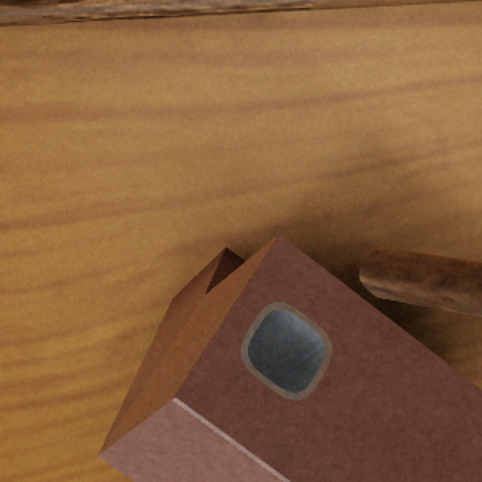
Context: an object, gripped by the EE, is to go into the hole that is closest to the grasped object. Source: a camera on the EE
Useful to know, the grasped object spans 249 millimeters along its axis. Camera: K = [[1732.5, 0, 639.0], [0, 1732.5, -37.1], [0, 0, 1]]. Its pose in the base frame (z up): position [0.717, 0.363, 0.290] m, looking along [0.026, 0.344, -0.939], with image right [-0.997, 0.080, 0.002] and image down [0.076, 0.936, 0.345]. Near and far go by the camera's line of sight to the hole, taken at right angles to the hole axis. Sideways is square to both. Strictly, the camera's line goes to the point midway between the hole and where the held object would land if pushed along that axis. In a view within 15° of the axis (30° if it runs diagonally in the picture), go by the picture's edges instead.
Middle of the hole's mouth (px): (287, 350)
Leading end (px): (378, 271)
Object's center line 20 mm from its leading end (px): (452, 284)
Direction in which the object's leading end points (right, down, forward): [-0.59, 0.06, 0.80]
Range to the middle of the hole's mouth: 27.1 cm
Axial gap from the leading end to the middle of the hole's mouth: 31.4 mm
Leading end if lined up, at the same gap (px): (392, 274)
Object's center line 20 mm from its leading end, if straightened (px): (454, 215)
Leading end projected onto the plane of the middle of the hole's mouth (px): (274, 348)
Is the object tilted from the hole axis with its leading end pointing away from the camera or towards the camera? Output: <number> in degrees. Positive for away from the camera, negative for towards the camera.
16
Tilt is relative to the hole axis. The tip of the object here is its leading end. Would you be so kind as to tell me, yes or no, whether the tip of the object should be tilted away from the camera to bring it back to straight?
No
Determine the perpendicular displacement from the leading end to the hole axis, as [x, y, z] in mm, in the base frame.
[-1.6, 1.1, -0.9]
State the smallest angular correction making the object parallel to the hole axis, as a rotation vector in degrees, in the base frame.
[19, -12, 12]
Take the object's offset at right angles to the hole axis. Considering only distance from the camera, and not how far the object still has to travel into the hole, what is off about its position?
It is too close to the camera
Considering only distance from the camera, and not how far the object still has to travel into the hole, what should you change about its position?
Move it farther from the camera
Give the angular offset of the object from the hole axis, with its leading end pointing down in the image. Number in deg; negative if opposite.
-20
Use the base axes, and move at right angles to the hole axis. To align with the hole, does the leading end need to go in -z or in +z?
-z
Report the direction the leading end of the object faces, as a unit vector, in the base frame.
[0.62, 0.29, -0.73]
